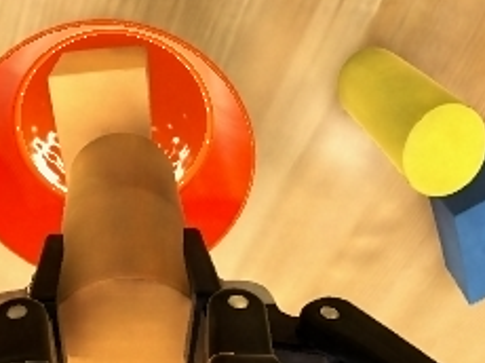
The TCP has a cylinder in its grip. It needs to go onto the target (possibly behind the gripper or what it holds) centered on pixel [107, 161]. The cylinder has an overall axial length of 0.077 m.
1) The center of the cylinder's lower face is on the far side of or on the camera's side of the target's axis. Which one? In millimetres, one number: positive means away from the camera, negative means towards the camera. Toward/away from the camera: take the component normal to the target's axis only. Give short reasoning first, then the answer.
Leading end at (122, 180), target at (107, 161)
Gap along the axis ≈ 23.7 mm
Pushed straight on, it lands at (124, 151)
Its miss has a component of 11.8 px towards the camera
Scale that way ≈ 2.2 px/mm
Offset = 11.8 / 2.2 = 5.4 mm
Answer: -5.4
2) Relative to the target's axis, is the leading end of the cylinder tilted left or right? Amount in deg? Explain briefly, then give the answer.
Leading end at (122, 180)
50 mm back along its center line: (126, 267)
If it were straight, that would be at (114, 267)
The difference has a component of 11.8 px right
At about 3.58 px/mm, that's 11.8 / 3.58 = 3.3 mm
Its back end leans asin(3.3 / 50) = 4° that way, so its leading end points left
Answer: 4° left
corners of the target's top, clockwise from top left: (46, 78), (146, 68), (158, 234), (75, 239)
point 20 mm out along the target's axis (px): (103, 185)
